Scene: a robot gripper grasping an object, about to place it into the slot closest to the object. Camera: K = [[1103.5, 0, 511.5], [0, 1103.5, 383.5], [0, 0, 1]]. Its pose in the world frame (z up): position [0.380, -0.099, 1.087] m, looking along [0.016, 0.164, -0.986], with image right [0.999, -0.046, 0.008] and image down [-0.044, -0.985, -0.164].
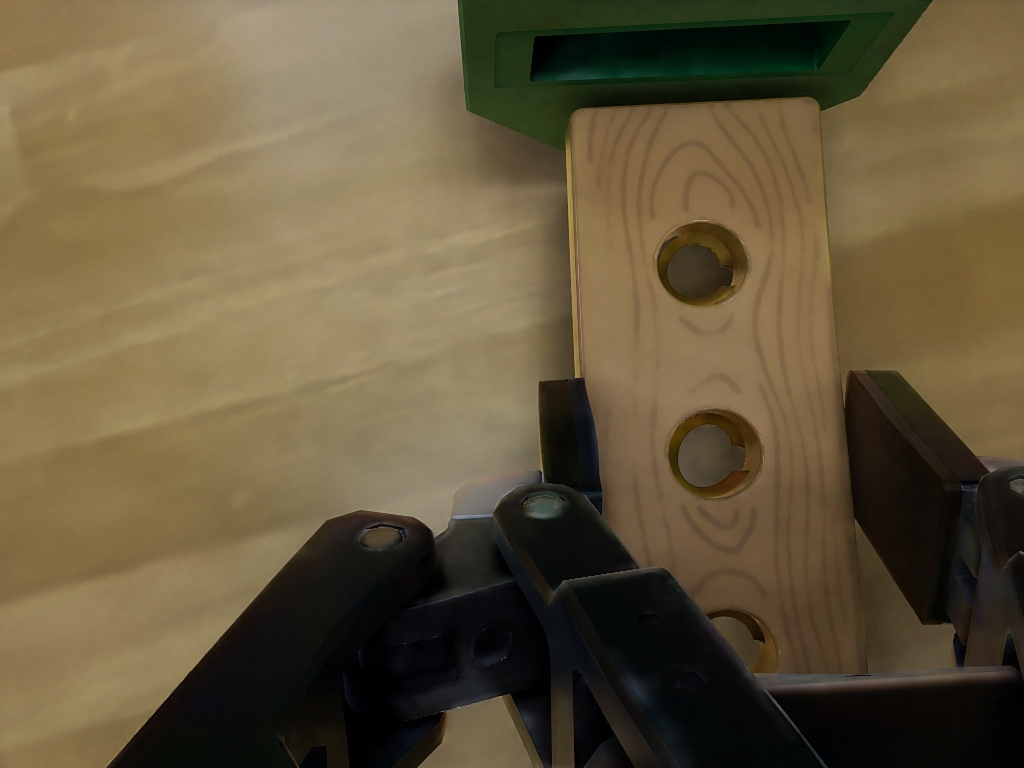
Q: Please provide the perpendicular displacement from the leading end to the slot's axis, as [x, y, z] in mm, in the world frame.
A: [-3.1, 0.0, 15.6]
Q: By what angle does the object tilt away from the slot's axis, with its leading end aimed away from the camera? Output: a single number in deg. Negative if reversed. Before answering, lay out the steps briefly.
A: If it were straight, the object would be seen about 67° from end-on
It's seen about 67° from end-on
Its tail end leans 67 - 67 = 0°
=> 0
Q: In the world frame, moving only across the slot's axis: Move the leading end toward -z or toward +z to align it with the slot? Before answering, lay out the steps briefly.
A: Move to the right ≈ 0.0 mm, along [0.98, 0.00, 0.19]
Move further from the camera ≈ -15.9 mm, along [0.19, 0.00, -0.98]
z: 0.0 × 0.19 + -15.9 × -0.98 = 15.6 mm
=> +z
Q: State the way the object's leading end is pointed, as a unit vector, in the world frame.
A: [0.01, 1.00, 0.00]
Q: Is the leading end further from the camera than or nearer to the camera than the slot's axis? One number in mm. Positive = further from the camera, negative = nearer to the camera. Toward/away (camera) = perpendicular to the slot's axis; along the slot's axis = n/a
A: +15.9
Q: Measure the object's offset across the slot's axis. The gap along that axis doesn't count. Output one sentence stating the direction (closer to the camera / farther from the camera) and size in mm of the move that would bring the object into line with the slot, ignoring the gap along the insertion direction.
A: Move it 15.9 mm closer to the camera.
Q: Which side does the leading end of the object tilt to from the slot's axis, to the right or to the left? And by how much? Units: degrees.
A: 1 degree right
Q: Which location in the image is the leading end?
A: (687, 106)
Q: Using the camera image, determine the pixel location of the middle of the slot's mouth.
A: (683, 52)
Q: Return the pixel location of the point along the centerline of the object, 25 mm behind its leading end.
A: (697, 251)
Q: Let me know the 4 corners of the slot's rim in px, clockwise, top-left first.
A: (533, 32), (851, 20), (819, 70), (530, 81)
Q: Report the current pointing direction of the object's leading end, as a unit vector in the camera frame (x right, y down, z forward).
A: [-0.04, -0.99, 0.17]
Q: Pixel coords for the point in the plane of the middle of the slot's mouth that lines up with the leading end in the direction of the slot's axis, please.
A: (687, 94)
